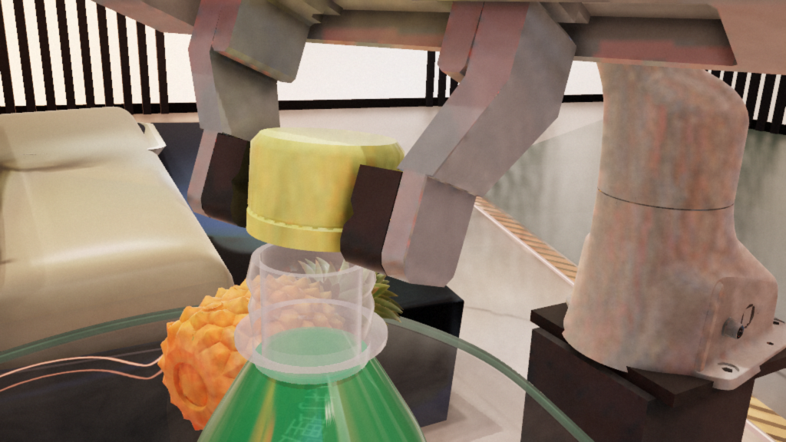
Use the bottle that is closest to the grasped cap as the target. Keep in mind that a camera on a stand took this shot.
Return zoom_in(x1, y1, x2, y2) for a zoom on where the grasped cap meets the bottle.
zoom_in(180, 90, 480, 390)
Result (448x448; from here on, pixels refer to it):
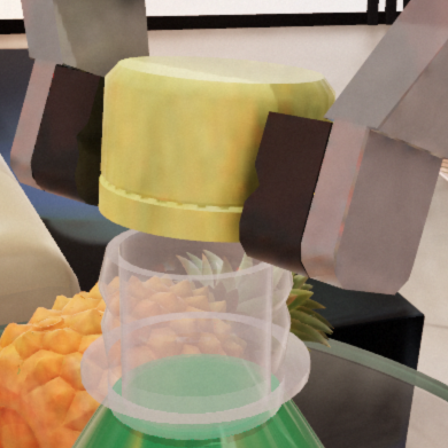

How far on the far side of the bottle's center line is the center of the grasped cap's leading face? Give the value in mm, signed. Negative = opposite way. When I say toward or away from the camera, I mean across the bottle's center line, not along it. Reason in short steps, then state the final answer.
Leading end at (214, 209), bottle at (196, 247)
Gap along the axis ≈ 6.2 mm
Pushed straight on, it lands at (214, 251)
Its miss has a component of 4.8 px closer to the camera
Scale that way ≈ 2.45 px/mm
Offset = 4.8 / 2.45 = 2.0 mm
Answer: -2.0

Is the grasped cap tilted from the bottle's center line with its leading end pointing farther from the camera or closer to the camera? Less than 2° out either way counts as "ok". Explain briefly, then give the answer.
If it were straight, the grasped cap would be seen about 72° from end-on
It's seen about 75° from end-on
Its rear end leans 75 - 72 = 3° farther from the camera, so its leading end points closer to the camera
Answer: closer

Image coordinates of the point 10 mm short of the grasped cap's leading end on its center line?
(218, 137)

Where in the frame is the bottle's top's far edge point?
(197, 218)

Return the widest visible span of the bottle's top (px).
184

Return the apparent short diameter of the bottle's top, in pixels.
62

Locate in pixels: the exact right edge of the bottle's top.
(288, 246)

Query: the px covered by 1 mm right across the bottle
7.2

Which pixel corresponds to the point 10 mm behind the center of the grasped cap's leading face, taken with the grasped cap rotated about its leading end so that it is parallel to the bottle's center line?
(214, 138)
